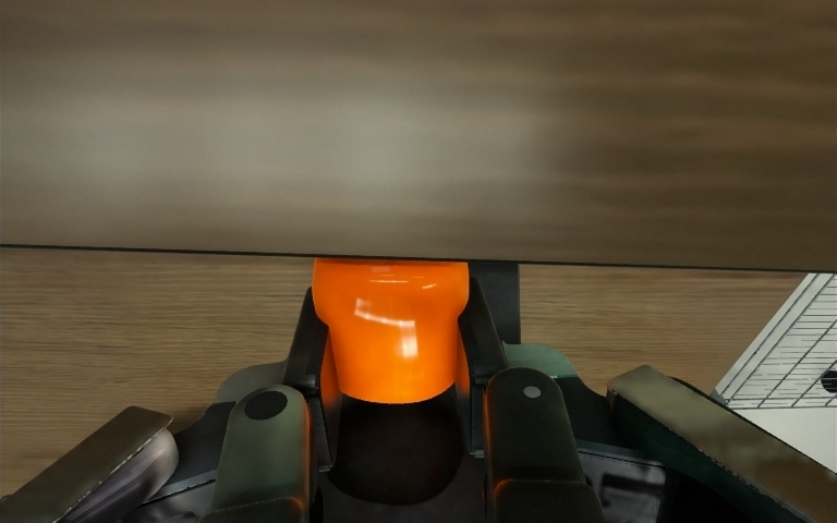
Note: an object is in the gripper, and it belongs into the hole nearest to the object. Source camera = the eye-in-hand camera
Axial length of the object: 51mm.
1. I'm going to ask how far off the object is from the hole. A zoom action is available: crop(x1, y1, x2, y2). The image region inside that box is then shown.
crop(200, 123, 600, 523)
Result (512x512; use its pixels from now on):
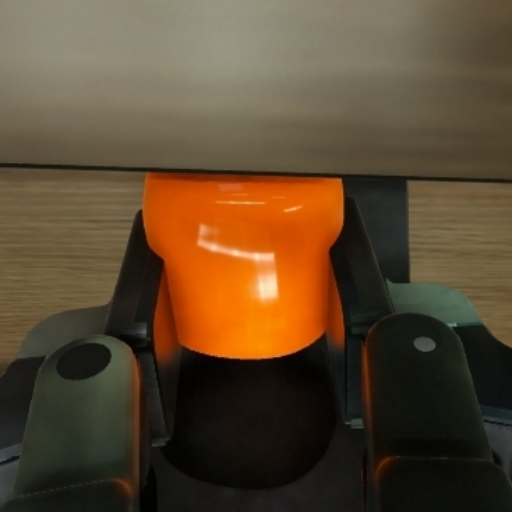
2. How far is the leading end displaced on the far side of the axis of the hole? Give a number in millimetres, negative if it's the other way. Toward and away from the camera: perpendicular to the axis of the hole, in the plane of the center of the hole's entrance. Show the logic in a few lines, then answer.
Leading end at [251, 302], hole at [246, 399]
Gap along the axis ≈ 20.0 mm
Pushed straight in, it lands at [256, 362]
Its miss has a component of 34.5 px to the far side
Scale that way ≈ 4.43 px/mm
Offset = 34.5 / 4.43 = 7.8 mm
Answer: 7.8
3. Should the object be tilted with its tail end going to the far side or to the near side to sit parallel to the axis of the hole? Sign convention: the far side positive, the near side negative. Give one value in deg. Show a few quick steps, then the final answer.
Leading end at [251, 302]
20 mm back along its center line: [242, 212]
If it were straight, that would be at [244, 228]
The difference has a component of 17.0 px to the far side
At about 4.23 px/mm, that's 17.0 / 4.23 = 4.0 mm
Its tail end leans asin(4.0 / 20) = 12° that way, so its leading end points to the near side
Answer: -12
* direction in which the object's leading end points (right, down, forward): [0.05, 0.86, 0.50]
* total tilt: 12 deg
